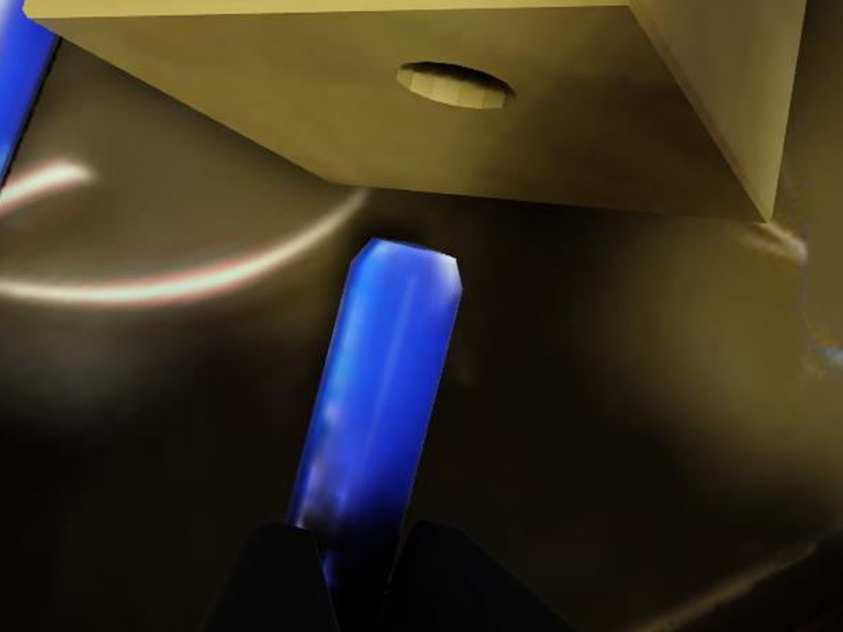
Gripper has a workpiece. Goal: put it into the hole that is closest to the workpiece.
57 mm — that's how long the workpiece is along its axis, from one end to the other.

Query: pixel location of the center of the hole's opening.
(455, 86)
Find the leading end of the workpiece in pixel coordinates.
(415, 243)
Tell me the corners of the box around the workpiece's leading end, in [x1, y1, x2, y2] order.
[363, 230, 466, 256]
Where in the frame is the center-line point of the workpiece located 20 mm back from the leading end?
(334, 565)
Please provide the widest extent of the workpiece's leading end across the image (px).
106 px
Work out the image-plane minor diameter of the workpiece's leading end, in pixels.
2 px
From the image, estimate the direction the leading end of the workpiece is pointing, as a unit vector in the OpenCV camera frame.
[0.24, -0.97, 0.00]
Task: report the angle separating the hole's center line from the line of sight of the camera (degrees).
72 degrees
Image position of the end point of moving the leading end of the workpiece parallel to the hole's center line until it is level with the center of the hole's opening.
(453, 70)
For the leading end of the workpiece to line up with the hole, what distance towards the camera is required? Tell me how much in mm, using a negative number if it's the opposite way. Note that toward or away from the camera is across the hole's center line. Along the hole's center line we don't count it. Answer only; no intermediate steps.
-2.9
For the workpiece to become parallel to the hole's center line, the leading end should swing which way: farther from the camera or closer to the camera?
Farther
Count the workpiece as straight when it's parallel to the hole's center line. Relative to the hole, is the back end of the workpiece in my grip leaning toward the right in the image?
No
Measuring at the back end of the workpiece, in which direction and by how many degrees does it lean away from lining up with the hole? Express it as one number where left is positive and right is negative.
+2°
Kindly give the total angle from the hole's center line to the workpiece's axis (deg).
9 degrees
